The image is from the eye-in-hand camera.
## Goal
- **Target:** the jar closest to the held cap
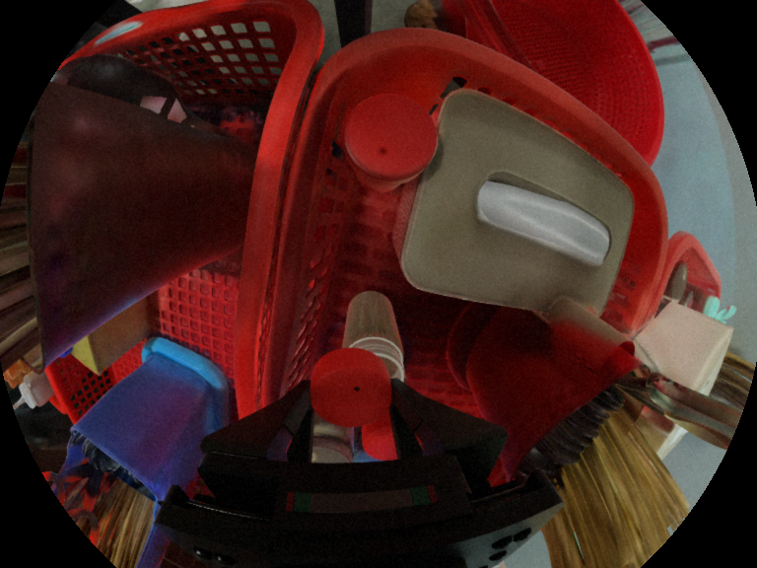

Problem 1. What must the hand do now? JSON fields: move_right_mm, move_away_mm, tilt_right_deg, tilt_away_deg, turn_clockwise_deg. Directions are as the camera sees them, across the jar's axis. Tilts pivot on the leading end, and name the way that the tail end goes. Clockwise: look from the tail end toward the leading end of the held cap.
{"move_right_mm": 13.0, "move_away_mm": 1.8, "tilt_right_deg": -4, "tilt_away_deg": 1, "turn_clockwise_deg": 0}

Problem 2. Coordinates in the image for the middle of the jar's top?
[373, 379]

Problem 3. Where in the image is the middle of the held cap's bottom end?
[350, 380]

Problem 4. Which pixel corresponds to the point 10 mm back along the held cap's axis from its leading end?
[350, 392]

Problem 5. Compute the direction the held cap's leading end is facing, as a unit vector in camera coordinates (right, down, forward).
[-0.12, -0.29, 0.95]

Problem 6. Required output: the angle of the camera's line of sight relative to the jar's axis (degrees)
38°

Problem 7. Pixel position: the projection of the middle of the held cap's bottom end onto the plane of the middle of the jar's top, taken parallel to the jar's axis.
[350, 376]

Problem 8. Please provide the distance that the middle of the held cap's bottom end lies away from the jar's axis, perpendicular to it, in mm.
13.1 mm
